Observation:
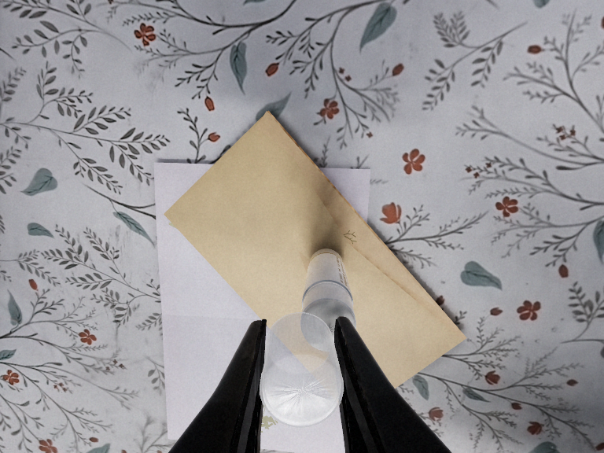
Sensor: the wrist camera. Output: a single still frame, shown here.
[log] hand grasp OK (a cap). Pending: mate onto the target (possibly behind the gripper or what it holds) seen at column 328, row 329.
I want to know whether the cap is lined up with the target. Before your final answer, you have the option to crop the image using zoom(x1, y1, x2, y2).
zoom(210, 250, 390, 430)
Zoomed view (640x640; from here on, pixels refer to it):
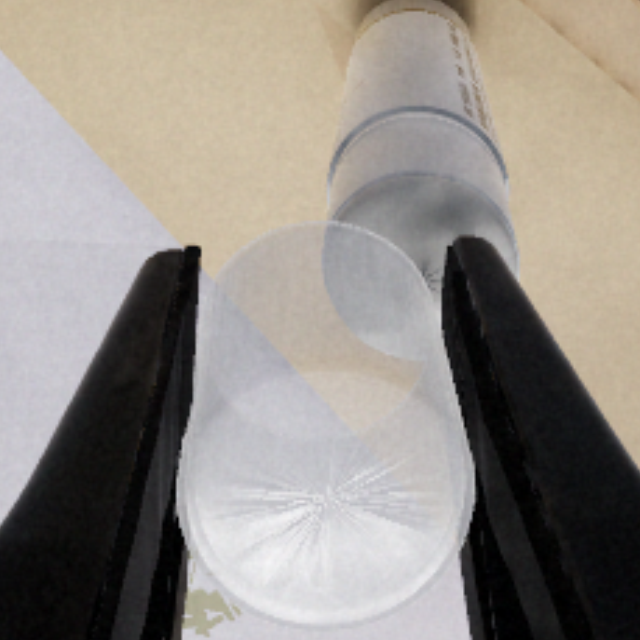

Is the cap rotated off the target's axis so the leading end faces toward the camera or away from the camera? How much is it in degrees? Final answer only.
Away, 1 deg

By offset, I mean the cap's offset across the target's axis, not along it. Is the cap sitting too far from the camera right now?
Yes

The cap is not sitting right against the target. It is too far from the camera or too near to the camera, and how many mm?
Too far from the camera, by 3.2 mm.

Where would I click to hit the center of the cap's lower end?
(318, 333)

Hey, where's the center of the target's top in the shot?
(420, 282)

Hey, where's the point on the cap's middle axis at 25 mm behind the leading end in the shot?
(327, 501)

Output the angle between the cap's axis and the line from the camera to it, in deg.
31 deg

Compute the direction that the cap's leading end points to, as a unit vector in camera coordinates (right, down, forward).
[-0.04, -0.13, 0.99]

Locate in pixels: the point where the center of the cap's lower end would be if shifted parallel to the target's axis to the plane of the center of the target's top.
(323, 299)

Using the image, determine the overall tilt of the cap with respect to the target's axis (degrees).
7 deg
